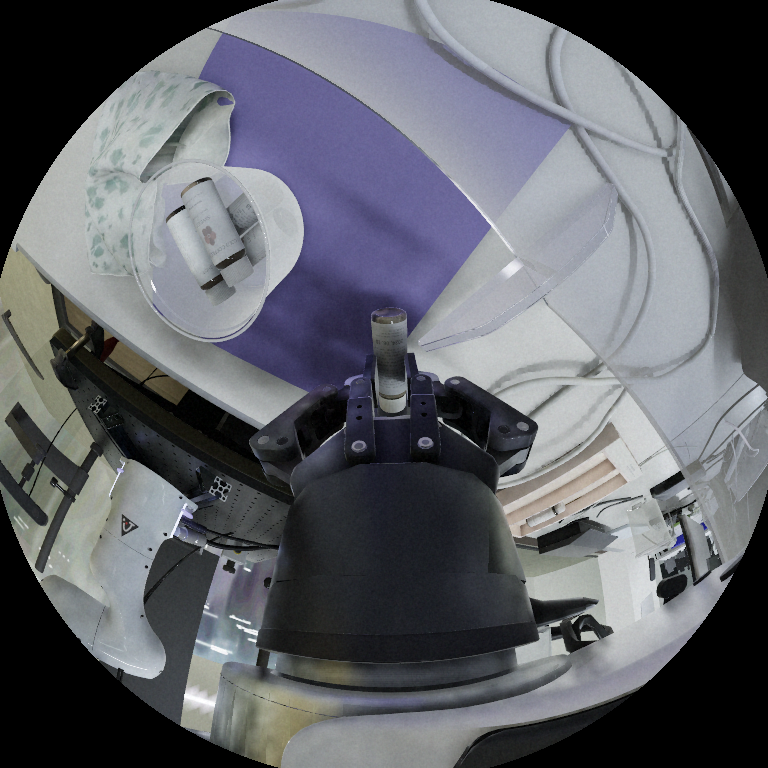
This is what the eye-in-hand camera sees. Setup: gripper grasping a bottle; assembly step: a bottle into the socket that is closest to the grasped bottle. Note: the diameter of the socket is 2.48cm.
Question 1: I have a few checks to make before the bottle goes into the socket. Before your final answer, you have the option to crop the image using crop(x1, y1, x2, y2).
crop(330, 290, 480, 440)
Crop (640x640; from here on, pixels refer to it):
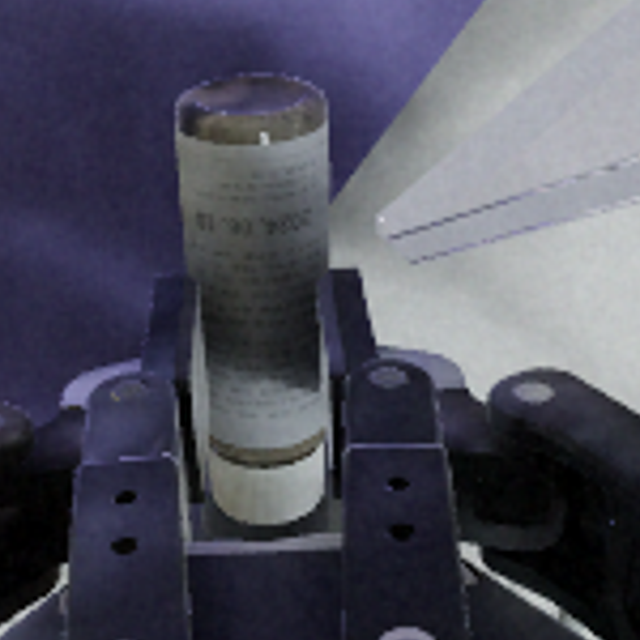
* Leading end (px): (267, 491)
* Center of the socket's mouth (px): (266, 513)
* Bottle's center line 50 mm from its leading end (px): (257, 253)
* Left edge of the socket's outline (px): (201, 515)
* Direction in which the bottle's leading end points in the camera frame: [0.05, 0.83, 0.56]
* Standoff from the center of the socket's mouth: 5.4 mm
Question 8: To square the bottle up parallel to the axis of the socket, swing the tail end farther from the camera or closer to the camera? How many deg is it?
Closer, 7°
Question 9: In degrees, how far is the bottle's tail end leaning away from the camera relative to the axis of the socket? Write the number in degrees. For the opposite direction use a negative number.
7
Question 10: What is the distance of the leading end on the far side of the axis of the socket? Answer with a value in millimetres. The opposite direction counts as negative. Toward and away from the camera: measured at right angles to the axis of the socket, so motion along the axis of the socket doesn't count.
0.6
